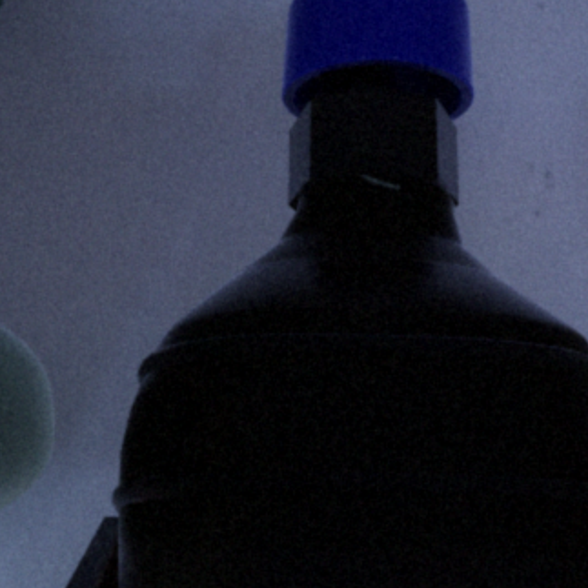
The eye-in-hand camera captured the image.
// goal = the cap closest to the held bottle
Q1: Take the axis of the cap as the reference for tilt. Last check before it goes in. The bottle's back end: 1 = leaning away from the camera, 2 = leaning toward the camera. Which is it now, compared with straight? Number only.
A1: 2

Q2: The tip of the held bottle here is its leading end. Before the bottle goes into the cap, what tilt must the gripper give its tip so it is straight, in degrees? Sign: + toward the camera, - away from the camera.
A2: +7°

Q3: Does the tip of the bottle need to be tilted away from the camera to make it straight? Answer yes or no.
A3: no

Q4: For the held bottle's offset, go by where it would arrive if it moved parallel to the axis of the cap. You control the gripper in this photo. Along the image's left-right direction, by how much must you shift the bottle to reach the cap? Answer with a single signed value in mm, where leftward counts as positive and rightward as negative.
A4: -1 mm

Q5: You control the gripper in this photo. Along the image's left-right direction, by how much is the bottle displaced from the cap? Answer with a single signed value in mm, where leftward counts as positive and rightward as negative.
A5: +1 mm

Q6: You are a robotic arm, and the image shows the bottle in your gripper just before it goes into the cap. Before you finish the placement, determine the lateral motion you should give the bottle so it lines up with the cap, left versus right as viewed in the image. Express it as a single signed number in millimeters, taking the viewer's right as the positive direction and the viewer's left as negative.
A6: +1 mm

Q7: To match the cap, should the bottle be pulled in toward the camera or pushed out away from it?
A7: Pushed out
